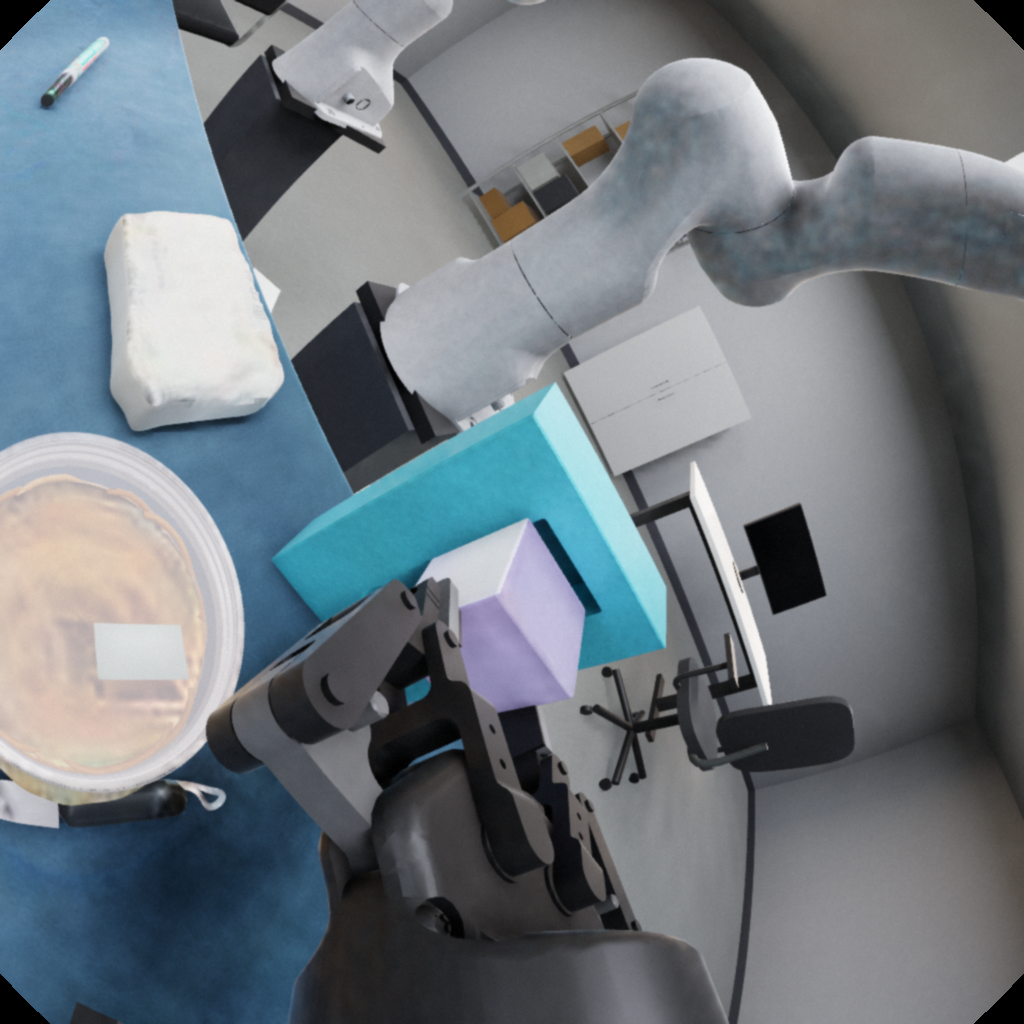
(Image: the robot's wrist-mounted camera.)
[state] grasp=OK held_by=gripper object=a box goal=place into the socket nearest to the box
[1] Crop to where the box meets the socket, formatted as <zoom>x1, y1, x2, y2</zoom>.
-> <zoom>260, 390, 610, 740</zoom>
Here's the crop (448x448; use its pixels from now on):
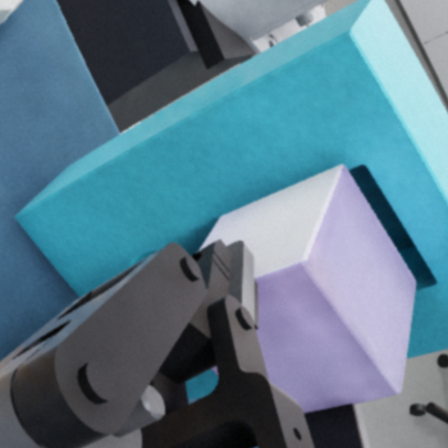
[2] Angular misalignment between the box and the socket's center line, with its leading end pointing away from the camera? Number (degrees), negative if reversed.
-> 2
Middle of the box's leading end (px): (318, 248)
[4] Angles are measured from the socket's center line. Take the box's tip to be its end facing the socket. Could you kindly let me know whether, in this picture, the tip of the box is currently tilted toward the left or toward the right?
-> The tip is tilted toward the left.
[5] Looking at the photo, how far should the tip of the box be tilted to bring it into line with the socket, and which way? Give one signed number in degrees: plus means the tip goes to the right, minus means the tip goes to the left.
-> 2°
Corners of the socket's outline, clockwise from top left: (239, 214), (364, 163), (438, 283), (316, 318)
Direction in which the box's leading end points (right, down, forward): [0.21, -0.47, 0.86]
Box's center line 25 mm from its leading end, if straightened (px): (297, 297)
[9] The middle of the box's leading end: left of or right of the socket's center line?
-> Left
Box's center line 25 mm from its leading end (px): (300, 296)
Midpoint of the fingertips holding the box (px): (272, 341)
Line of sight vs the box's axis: 39 degrees
